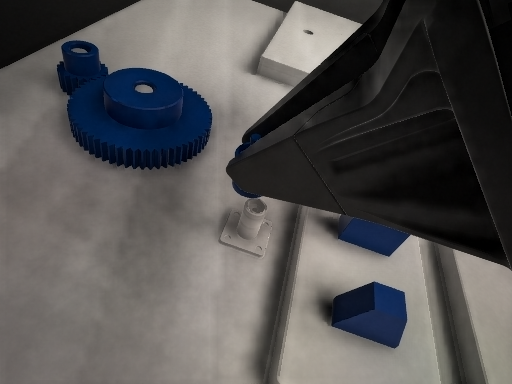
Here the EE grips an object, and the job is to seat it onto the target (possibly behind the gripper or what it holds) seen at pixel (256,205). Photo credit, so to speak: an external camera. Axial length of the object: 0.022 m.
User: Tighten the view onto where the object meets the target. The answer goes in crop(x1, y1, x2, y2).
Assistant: crop(180, 120, 300, 240)
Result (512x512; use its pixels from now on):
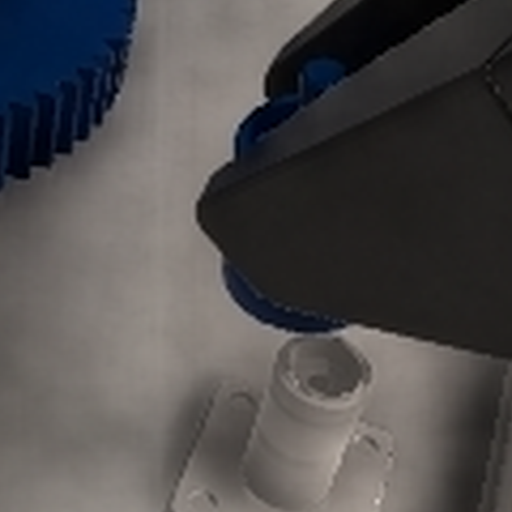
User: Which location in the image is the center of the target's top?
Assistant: [325, 366]
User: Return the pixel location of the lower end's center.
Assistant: [305, 274]
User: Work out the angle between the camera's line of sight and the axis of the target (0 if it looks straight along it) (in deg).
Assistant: 43°
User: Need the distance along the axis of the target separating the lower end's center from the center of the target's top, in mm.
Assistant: 3.4 mm
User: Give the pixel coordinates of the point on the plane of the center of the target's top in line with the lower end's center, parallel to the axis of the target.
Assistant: [296, 301]
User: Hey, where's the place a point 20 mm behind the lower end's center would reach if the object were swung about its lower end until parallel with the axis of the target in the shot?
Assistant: [366, 91]
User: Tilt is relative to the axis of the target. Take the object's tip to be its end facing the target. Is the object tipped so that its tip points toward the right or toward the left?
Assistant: Its tip points toward the right.
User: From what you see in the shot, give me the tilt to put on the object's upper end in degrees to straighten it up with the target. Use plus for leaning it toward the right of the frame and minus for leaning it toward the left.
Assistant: 9°
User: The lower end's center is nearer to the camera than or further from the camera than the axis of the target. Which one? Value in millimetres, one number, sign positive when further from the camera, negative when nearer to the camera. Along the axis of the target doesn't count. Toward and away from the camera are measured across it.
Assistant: +6.1
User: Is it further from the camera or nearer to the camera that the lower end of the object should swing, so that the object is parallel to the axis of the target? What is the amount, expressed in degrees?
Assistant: nearer, 3°
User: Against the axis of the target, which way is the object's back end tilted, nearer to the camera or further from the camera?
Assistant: nearer
